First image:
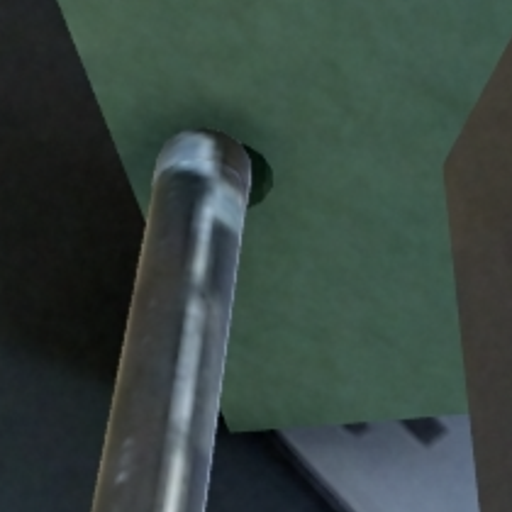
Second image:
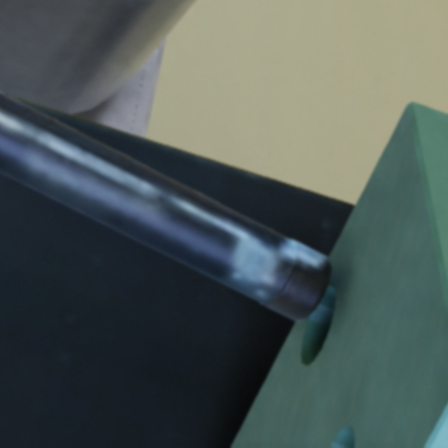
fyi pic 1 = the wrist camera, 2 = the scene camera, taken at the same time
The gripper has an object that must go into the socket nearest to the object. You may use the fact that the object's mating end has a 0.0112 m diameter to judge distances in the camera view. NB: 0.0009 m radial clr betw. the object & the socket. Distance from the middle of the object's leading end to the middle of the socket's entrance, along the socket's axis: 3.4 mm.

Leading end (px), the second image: (313, 289)
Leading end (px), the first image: (204, 163)
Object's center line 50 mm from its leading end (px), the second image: (31, 147)
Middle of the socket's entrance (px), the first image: (219, 176)
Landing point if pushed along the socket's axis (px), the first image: (207, 143)
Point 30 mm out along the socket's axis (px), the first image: (195, 371)
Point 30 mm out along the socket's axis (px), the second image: (136, 265)
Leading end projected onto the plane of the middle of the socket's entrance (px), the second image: (333, 296)
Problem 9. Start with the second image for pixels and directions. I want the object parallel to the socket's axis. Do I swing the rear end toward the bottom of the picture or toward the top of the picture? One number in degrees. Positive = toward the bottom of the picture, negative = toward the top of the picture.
7.4
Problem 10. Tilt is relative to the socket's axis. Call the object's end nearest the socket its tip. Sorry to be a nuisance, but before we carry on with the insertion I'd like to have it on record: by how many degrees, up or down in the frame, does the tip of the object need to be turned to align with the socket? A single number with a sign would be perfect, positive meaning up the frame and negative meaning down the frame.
+7.4°
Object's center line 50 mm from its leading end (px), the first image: (157, 454)
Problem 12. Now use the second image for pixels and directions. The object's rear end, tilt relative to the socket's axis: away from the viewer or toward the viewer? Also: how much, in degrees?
Toward, 7.3°
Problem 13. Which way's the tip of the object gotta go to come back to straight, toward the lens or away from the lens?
Toward
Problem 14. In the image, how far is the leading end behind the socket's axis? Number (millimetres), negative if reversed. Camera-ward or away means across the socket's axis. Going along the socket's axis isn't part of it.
-2.8
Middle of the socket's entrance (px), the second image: (318, 325)
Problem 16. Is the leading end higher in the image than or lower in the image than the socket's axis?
Higher
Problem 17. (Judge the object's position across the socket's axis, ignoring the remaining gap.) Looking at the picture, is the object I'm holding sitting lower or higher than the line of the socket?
higher
